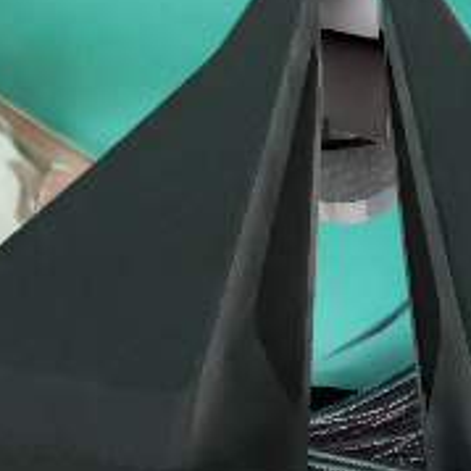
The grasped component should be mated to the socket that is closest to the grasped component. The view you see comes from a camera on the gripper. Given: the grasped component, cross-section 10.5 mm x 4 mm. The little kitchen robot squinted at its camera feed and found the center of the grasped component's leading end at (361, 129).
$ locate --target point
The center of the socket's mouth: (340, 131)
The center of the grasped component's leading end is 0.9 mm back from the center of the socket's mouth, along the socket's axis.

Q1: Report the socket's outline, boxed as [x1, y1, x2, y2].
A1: [301, 110, 380, 153]
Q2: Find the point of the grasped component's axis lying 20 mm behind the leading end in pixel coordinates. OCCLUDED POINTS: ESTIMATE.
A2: (356, 76)
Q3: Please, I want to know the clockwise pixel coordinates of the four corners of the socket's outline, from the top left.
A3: (301, 119), (374, 110), (380, 143), (304, 153)
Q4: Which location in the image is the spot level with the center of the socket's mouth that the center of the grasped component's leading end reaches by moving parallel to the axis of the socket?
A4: (361, 131)
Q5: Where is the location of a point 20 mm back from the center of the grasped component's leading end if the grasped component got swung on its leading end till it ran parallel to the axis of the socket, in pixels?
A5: (357, 85)
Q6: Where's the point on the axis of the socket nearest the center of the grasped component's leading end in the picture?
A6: (340, 130)
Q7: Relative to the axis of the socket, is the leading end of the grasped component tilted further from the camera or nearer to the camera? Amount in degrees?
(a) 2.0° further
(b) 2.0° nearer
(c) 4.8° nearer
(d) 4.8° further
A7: c
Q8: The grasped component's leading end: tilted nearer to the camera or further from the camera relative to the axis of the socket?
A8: Nearer
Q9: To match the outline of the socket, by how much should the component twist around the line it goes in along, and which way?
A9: Anticlockwise, 23.0°.
